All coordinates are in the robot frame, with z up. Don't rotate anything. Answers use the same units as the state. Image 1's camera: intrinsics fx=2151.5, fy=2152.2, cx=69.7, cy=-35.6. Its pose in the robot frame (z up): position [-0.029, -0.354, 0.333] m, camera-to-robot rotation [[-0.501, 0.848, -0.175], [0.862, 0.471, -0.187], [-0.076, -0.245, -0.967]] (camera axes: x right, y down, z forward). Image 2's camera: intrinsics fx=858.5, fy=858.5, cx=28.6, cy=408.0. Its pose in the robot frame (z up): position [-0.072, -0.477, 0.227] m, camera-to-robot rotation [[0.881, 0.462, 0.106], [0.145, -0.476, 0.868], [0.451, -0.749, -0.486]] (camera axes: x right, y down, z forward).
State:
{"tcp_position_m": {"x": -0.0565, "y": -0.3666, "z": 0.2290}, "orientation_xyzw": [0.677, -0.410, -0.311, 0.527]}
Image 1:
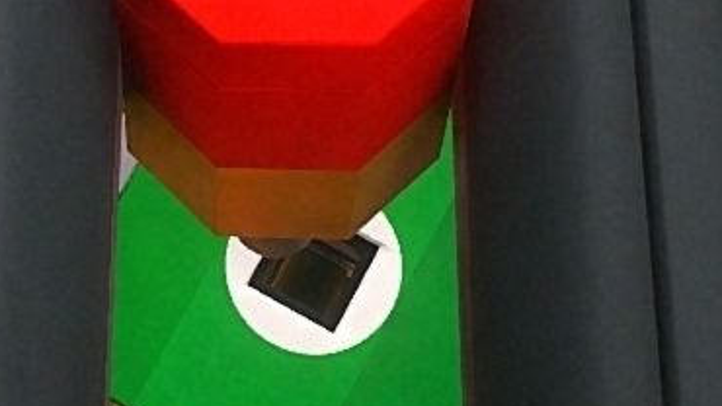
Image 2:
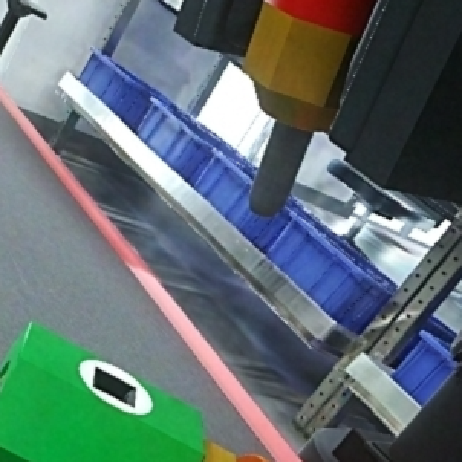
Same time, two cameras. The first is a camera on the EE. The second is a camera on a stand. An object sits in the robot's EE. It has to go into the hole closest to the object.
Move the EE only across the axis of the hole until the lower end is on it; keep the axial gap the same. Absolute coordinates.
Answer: {"x": -0.0597, "y": -0.3644, "z": 0.2290}
